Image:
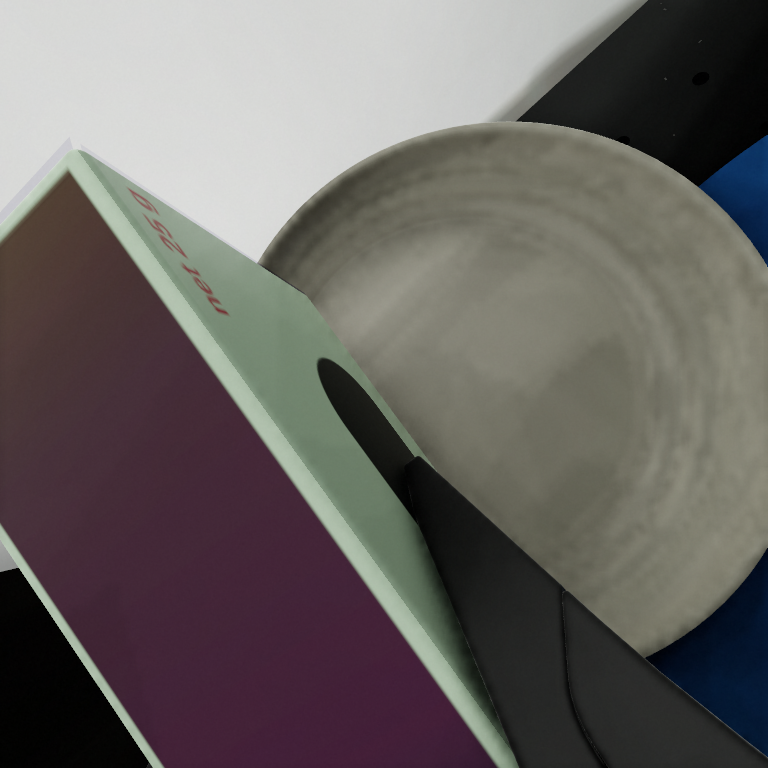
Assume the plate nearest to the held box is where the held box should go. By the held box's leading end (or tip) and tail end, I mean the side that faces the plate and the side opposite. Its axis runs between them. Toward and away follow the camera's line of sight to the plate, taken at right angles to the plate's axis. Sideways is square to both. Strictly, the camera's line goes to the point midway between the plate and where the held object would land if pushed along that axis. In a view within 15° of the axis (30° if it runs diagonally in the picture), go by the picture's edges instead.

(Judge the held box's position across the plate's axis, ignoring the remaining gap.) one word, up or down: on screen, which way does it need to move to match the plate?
up
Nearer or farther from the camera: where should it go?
nearer
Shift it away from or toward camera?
Toward
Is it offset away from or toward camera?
Away
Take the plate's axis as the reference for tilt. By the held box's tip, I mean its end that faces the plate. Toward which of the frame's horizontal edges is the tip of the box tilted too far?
Toward the top edge
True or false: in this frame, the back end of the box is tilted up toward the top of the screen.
False
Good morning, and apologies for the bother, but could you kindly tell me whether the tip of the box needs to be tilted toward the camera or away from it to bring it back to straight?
Toward
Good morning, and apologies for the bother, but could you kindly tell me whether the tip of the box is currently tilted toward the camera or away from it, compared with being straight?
Away
